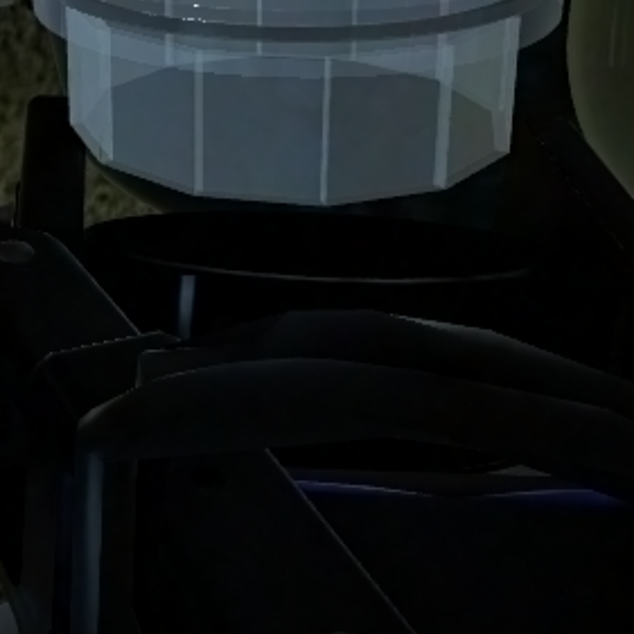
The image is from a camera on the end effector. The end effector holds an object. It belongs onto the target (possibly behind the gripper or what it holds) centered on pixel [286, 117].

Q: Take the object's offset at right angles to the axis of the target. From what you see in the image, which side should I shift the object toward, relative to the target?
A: The left
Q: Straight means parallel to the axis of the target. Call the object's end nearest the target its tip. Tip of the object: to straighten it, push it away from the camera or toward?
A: Toward
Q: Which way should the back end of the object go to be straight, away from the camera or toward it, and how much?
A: Away from the camera, 17.4 degrees.
